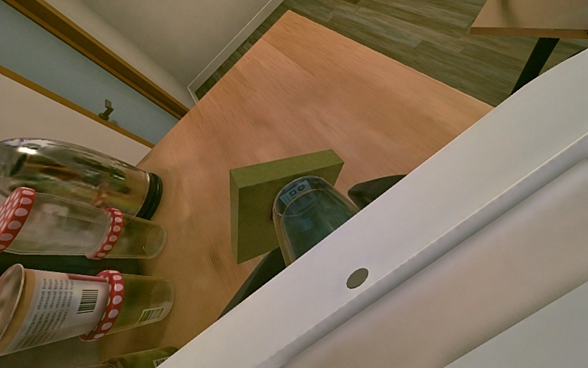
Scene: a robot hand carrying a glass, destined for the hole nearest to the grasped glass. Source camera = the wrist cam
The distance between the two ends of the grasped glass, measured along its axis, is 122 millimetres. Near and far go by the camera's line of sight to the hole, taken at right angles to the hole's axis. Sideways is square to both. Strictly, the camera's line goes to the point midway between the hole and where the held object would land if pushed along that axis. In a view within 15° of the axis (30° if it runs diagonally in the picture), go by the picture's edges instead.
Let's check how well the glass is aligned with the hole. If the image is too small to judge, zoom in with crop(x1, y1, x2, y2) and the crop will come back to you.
crop(210, 110, 350, 250)
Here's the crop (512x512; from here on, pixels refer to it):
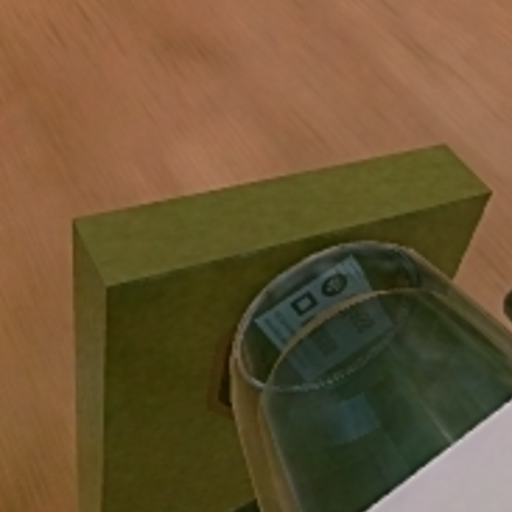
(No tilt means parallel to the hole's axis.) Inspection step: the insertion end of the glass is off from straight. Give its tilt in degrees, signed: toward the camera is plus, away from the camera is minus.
-5°
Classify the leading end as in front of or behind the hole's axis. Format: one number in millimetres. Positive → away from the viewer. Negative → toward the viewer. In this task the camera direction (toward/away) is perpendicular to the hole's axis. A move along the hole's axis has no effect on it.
-15.8
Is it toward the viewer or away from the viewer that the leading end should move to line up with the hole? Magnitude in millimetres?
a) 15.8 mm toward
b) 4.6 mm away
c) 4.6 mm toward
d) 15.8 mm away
d
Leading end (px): (324, 319)
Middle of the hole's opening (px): (324, 340)
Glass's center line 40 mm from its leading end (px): (415, 454)
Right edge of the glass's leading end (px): (410, 262)
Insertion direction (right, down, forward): [-0.48, -0.68, 0.56]
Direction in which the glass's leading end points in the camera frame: [-0.44, -0.64, 0.62]
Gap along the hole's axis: 4.3 mm
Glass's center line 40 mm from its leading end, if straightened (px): (421, 457)
